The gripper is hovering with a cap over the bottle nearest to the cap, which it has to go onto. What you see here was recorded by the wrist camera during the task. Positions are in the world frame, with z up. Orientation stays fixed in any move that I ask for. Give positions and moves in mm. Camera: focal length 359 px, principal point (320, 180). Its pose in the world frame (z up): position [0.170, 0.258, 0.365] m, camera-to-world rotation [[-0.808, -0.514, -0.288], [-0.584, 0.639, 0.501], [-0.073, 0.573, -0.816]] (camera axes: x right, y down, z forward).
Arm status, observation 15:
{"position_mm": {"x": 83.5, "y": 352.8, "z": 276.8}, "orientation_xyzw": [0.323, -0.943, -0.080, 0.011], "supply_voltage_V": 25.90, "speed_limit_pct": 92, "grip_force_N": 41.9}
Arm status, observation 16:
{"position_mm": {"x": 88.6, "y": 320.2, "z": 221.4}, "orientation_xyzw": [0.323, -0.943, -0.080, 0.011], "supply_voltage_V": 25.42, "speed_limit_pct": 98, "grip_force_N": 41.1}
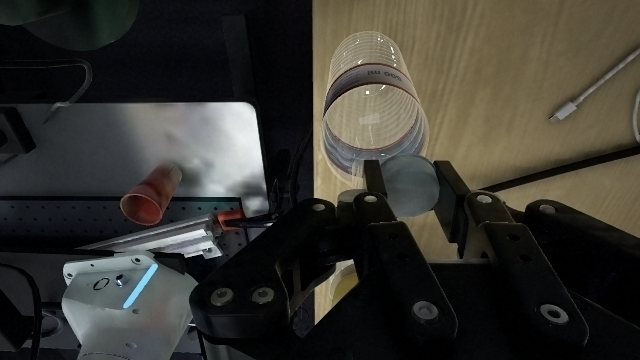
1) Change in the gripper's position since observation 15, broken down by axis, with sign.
{"x": 5.1, "y": -32.6, "z": -55.4}

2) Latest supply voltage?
25.42 V

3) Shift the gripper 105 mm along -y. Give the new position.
{"x": 88.6, "y": 215.2, "z": 221.4}

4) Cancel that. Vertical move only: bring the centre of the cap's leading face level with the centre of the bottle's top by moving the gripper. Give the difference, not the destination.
{"x": 0.0, "y": 0.0, "z": -2.5}
